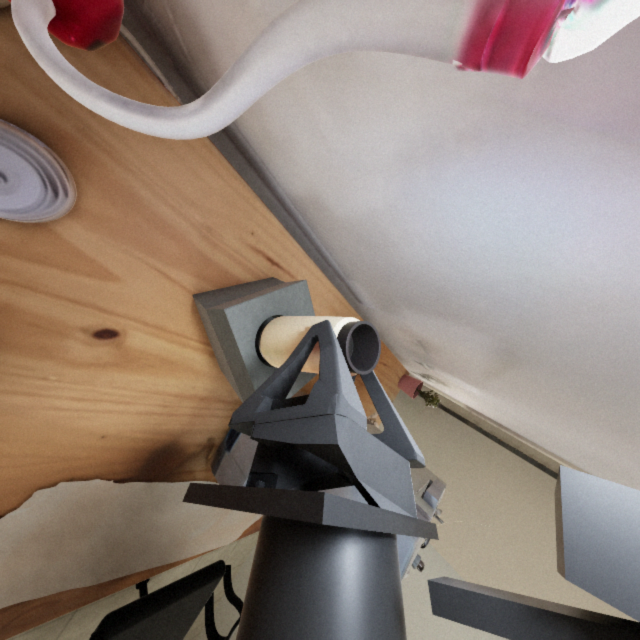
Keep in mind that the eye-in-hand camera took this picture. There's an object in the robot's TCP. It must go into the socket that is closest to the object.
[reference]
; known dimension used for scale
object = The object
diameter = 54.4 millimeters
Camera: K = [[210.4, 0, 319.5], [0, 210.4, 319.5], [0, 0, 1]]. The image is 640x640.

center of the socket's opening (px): (278, 341)
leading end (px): (282, 341)
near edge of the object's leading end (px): (259, 338)
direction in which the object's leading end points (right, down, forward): [-0.62, 0.05, 0.78]
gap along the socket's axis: 8.5 mm
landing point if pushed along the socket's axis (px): (277, 341)
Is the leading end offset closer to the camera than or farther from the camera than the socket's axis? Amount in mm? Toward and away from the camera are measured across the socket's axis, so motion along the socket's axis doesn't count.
closer, 1.4 mm
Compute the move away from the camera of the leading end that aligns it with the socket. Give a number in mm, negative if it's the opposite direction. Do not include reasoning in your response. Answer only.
1.4
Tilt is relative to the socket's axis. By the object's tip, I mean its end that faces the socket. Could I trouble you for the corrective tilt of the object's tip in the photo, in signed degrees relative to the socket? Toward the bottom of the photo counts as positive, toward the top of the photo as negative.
-2°
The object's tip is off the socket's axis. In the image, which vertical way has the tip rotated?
Down
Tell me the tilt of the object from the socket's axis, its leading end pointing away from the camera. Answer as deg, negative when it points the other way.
11
